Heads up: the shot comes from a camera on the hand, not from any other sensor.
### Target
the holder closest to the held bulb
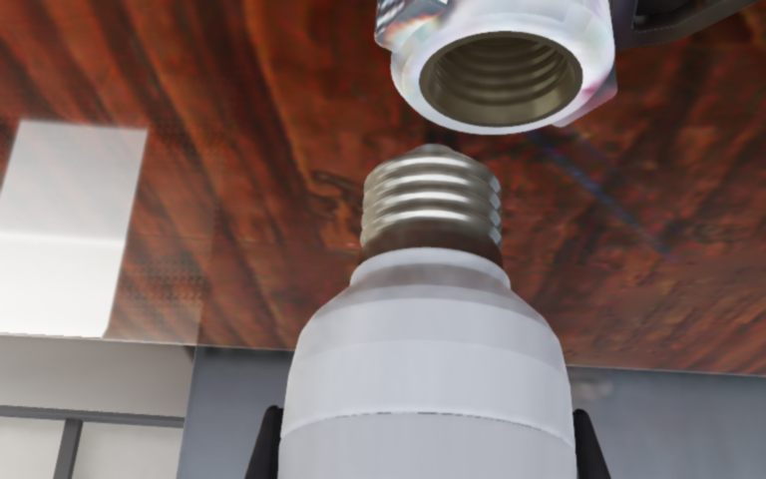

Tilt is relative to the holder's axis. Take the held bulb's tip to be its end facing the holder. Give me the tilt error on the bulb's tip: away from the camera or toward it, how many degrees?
Away from the camera, 3°

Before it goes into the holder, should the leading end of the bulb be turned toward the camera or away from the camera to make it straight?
toward

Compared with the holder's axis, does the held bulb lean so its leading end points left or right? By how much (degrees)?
0°

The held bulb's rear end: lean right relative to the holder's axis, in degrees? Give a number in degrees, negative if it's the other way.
0
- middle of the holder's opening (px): (499, 83)
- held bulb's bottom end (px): (432, 156)
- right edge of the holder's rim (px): (573, 82)
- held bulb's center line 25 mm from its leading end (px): (430, 271)
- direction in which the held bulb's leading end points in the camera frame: [0.05, -0.88, 0.47]
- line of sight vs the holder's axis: 54°
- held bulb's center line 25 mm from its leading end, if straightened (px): (429, 275)
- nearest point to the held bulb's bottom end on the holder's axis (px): (500, 157)
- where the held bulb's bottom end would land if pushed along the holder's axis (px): (435, 82)
